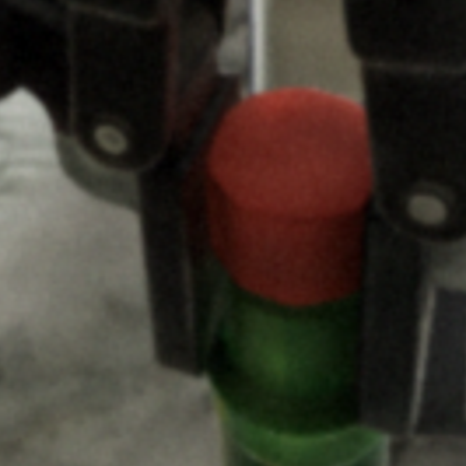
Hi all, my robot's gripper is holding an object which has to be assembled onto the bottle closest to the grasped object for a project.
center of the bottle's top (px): (300, 255)
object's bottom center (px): (299, 228)
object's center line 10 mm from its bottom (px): (297, 173)
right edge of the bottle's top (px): (378, 258)
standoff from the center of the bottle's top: 4.3 mm
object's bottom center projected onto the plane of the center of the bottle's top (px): (299, 253)
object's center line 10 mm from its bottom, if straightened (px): (298, 169)
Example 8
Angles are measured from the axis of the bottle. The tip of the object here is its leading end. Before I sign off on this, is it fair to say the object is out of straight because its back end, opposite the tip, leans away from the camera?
No
